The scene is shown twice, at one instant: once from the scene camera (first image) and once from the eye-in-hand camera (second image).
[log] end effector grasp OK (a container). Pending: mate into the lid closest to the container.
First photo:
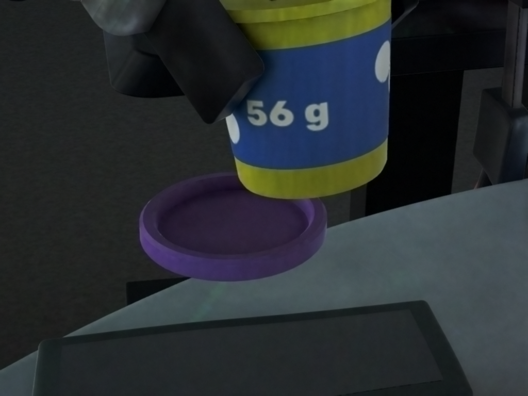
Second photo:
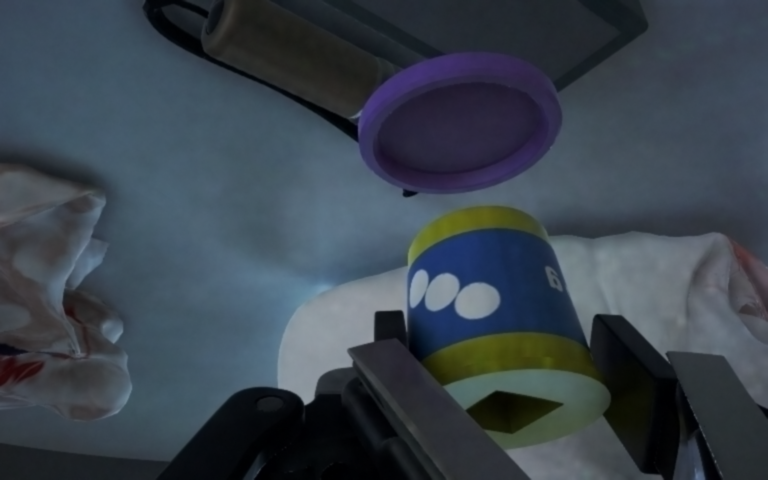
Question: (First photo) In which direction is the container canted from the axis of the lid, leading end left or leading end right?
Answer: right
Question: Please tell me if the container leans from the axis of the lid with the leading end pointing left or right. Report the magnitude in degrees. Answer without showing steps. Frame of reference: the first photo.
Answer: right, 6.6 degrees
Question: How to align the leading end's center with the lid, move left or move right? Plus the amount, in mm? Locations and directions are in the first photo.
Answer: left, 21 mm
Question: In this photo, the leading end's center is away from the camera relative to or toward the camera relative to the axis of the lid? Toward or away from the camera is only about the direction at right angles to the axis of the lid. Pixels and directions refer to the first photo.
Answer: toward
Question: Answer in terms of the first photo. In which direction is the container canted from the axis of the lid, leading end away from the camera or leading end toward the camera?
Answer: toward
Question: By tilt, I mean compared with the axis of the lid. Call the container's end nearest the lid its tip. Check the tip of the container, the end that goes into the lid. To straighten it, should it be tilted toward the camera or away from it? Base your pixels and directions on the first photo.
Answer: Away from it
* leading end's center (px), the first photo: (312, 170)
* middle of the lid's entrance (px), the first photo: (232, 212)
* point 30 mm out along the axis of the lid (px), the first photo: (228, 109)
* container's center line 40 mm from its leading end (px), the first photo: (293, 13)
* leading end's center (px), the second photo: (477, 248)
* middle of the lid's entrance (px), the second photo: (459, 141)
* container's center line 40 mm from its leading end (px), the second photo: (499, 384)
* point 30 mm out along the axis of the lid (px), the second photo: (473, 245)
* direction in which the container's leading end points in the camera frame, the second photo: [-0.05, -0.80, 0.60]
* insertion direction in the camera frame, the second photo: [-0.06, -0.88, 0.47]
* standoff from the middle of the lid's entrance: 18 mm
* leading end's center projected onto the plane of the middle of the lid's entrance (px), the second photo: (469, 191)
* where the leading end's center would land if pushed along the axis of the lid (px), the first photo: (312, 234)
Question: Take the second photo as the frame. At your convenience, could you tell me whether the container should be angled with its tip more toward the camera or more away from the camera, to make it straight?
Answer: Toward
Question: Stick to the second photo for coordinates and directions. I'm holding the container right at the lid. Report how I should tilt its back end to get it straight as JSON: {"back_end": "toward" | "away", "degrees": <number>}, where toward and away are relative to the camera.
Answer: {"back_end": "away", "degrees": 8.6}
